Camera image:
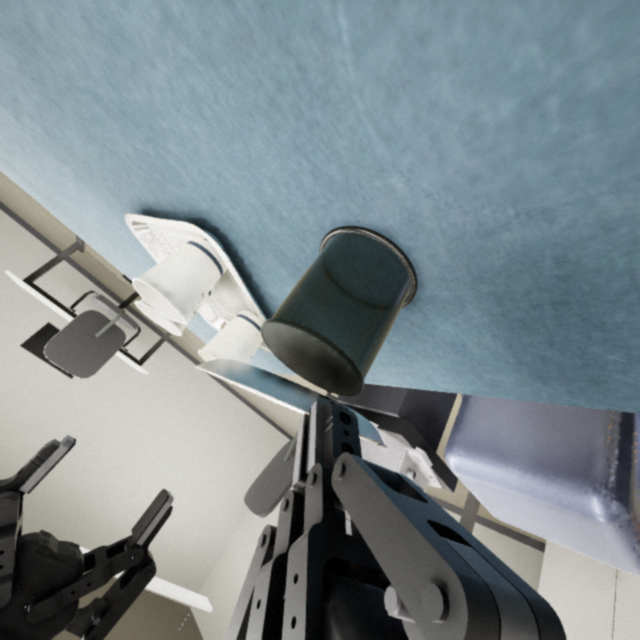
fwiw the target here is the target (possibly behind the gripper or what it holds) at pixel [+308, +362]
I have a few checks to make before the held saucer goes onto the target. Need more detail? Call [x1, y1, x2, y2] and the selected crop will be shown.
[180, 220, 410, 450]
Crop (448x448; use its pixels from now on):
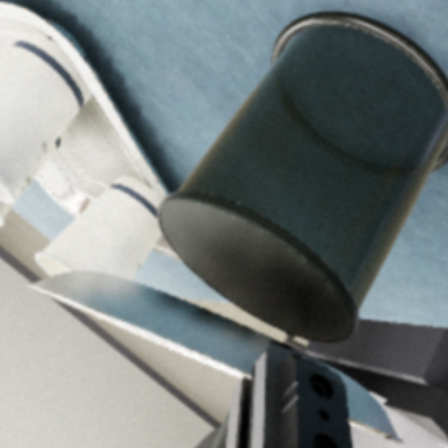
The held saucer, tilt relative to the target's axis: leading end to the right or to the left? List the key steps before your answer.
Leading end at (228, 329)
10 mm back along its center line: (216, 355)
If it were straight, that would be at (212, 352)
The difference has a component of 4.9 px to the right
At about 2.78 px/mm, that's 4.9 / 2.78 = 1.8 mm
Its tail end leans asin(1.8 / 10) = 10° that way, so its leading end points to the left
So: left
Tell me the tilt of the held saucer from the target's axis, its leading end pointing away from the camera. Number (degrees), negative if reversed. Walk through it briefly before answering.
If it were straight, the held saucer would be seen about 76° from end-on
It's seen about 86° from end-on
Its tail end leans 86 - 76 = 10° further from the camera, so its leading end points nearer to the camera
So: -10
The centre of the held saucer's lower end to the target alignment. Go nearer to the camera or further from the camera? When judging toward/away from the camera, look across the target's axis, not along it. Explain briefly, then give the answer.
Leading end at (228, 329), target at (250, 276)
Gap along the axis ≈ 18.8 mm
Pushed straight on, it lands at (254, 288)
Its miss has a component of 7.6 px further from the camera
Scale that way ≈ 0.88 px/mm
Offset = 7.6 / 0.88 = 8.6 mm
So: nearer
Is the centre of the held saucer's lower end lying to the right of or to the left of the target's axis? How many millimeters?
right, 3.7 mm
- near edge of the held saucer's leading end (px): (242, 321)
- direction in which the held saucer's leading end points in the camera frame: [0.38, -0.88, 0.29]
